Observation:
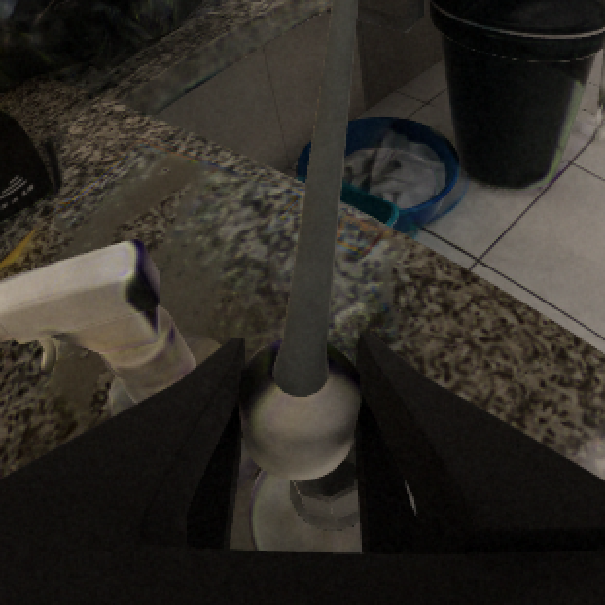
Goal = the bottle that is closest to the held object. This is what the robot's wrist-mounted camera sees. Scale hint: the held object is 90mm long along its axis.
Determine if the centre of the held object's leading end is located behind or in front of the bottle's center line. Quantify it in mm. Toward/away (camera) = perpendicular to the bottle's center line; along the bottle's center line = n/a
behind, 2.7 mm
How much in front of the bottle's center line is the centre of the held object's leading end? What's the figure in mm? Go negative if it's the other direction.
-2.7
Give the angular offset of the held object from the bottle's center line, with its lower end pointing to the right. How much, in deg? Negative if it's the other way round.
-10
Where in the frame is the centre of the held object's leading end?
[298, 429]
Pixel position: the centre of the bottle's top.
[327, 464]
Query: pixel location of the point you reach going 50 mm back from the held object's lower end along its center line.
[305, 279]
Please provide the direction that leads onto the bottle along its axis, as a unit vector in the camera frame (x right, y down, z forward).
[0.16, 0.46, 0.87]
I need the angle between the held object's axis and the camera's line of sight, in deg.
28 deg
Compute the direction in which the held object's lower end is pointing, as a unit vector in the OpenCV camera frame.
[-0.01, 0.49, 0.87]
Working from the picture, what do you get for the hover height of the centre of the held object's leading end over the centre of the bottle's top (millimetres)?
16.9 mm
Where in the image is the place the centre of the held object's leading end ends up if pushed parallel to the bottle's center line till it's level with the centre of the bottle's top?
[308, 459]
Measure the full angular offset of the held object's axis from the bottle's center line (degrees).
10 deg
